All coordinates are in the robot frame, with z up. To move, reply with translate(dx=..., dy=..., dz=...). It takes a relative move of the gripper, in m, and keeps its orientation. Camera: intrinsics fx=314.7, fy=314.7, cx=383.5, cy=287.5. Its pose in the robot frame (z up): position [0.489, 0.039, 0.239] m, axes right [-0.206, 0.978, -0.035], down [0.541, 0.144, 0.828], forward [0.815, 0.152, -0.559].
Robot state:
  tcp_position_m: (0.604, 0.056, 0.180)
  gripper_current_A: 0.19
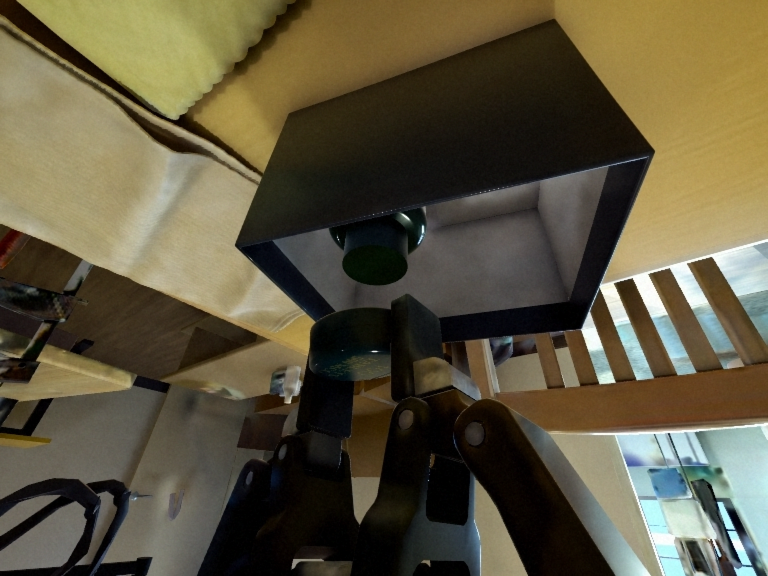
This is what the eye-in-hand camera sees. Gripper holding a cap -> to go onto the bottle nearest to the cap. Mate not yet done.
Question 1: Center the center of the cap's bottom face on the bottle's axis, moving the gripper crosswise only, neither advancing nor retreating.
translate(dx=0.005, dy=0.004, dz=0.000)
